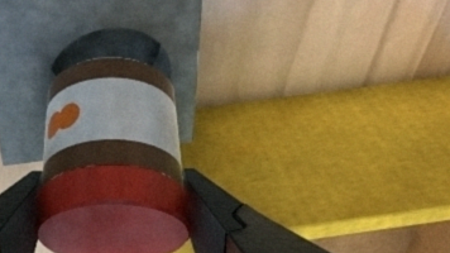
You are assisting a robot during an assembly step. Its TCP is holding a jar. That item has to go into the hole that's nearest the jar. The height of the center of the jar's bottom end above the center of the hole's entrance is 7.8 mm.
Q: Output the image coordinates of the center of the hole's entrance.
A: (110, 78)
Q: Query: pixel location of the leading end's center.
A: (110, 92)
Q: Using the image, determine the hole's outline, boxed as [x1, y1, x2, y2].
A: [49, 27, 171, 123]
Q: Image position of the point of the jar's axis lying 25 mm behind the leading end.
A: (111, 155)
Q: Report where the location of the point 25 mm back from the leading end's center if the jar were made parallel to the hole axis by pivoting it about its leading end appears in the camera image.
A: (122, 144)
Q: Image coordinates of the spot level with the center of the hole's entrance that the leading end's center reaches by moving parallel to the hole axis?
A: (107, 78)
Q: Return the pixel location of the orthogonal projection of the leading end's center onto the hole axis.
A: (113, 92)
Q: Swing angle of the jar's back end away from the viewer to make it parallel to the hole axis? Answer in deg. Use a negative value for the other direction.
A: -11.5
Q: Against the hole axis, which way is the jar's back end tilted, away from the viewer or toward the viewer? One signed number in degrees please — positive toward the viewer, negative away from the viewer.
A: -11.5
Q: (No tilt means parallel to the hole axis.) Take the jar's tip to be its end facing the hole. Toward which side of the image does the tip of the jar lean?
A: Right
